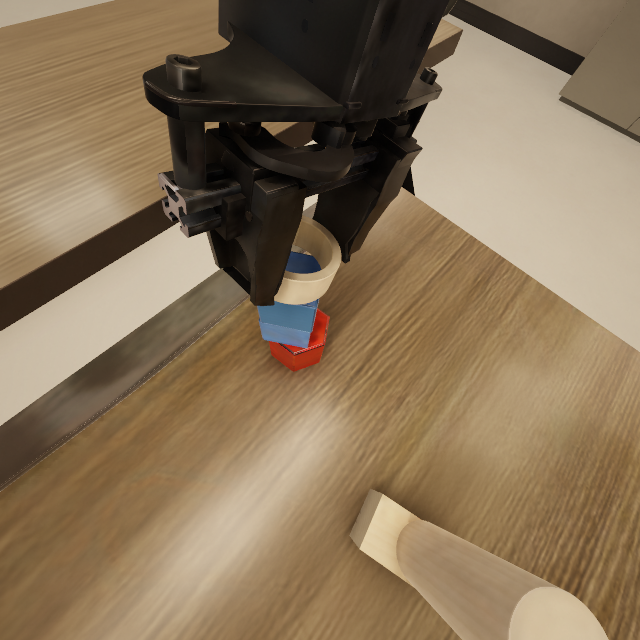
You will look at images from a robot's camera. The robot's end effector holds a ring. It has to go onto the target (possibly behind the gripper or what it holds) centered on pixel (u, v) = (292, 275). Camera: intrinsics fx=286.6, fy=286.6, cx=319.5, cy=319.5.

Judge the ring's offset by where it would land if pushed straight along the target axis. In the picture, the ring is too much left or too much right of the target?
Too much left
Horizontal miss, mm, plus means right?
-2.0 mm
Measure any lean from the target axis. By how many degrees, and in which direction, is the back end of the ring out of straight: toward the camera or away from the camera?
9°, away from the camera
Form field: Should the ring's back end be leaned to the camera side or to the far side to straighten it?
The back end should be leaned 9° to the camera side.
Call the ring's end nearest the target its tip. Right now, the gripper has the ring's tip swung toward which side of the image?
Left
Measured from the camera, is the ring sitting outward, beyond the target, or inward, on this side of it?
Inward
